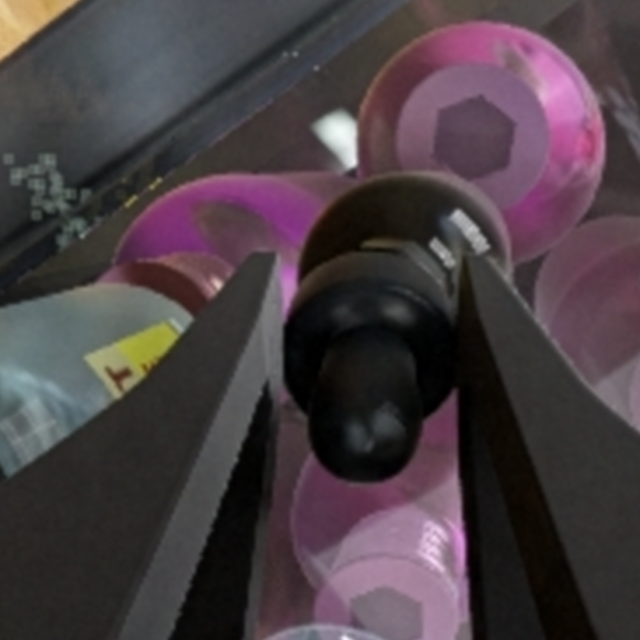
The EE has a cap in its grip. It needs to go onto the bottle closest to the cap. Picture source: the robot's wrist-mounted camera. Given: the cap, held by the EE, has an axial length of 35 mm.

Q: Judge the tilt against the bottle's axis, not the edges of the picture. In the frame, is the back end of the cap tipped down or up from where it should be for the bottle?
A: down

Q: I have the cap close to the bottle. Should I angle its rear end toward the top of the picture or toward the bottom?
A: Top

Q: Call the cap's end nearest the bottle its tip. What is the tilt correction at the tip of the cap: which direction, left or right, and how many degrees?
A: Right, 7°

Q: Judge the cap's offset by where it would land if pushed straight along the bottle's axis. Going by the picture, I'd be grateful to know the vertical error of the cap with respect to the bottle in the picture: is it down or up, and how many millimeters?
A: Down, 2 mm
